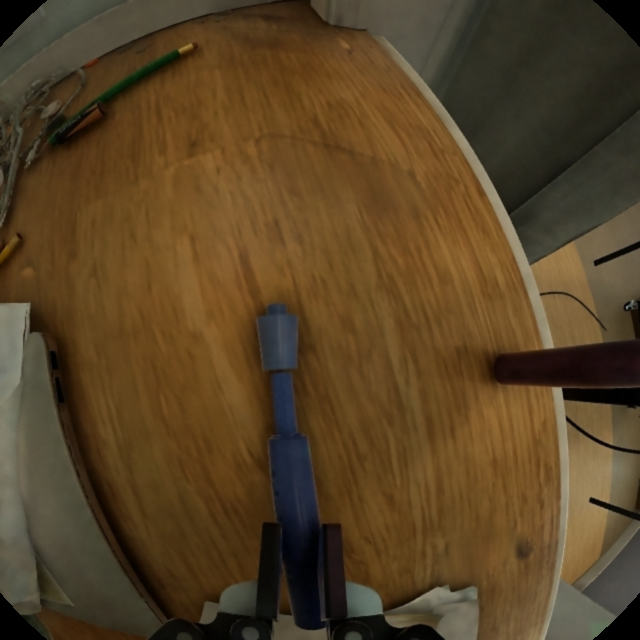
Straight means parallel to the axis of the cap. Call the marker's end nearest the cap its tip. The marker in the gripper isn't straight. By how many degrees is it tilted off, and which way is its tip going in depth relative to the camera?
11.6°, tip away from the camera
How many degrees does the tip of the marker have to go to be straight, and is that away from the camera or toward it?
11.6°, toward the camera
